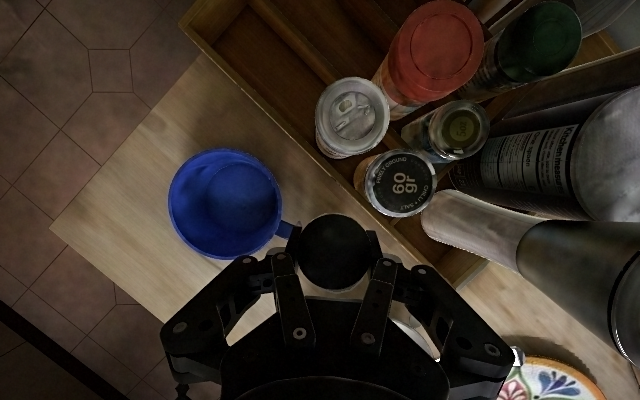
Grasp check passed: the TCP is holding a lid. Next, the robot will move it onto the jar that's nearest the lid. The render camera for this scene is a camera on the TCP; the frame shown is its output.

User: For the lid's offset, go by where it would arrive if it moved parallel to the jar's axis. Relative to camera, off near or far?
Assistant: Near
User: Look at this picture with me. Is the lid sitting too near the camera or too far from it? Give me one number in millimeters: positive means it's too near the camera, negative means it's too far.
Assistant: +17.0 mm
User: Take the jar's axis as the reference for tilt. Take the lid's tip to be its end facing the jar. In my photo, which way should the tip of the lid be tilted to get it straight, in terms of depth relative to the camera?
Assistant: Toward the camera
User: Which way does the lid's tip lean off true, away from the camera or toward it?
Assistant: Away
